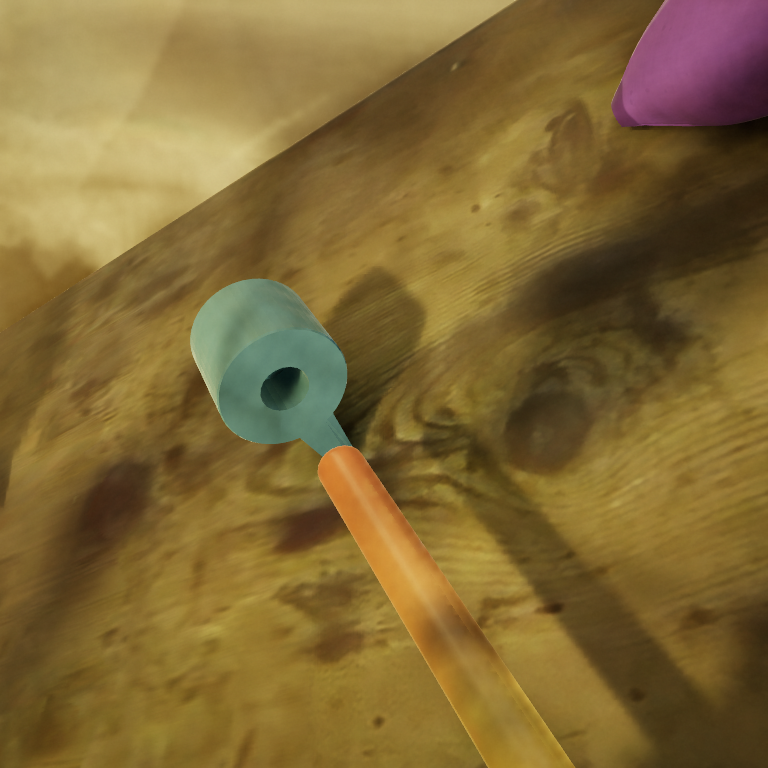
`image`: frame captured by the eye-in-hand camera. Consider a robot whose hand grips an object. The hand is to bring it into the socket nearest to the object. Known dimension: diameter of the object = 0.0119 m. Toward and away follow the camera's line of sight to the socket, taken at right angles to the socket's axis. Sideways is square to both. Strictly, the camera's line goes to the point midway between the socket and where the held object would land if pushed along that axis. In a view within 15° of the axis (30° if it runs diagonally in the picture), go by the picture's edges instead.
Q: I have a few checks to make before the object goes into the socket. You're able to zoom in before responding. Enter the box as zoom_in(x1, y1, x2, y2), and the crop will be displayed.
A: zoom_in(170, 290, 500, 620)
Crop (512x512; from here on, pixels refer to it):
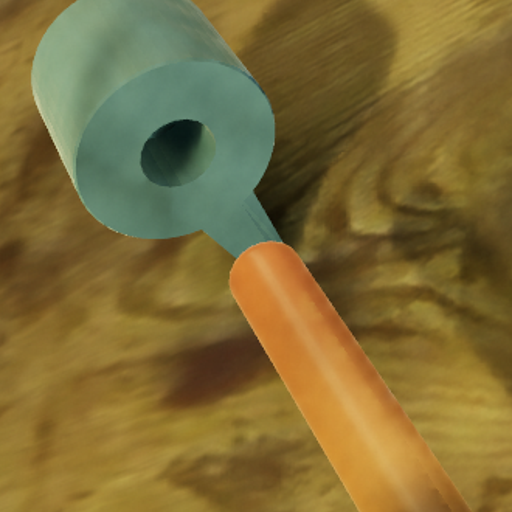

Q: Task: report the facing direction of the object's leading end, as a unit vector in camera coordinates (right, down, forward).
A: [-0.42, -0.52, 0.74]

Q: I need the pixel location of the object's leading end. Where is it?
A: (258, 264)

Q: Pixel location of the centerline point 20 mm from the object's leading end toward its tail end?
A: (310, 345)

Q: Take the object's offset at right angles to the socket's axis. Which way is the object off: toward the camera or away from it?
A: Away from the camera, 2.5 mm.

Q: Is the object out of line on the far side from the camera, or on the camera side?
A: On the far side from the camera, 2.5 mm.

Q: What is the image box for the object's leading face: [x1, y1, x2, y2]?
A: [226, 236, 290, 292]

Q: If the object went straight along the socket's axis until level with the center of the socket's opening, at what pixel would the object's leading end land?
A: (192, 158)

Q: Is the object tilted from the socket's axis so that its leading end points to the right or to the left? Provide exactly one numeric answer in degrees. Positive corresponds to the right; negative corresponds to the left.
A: 0

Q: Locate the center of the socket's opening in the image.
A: (178, 153)

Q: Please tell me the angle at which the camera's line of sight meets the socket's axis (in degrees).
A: 37°
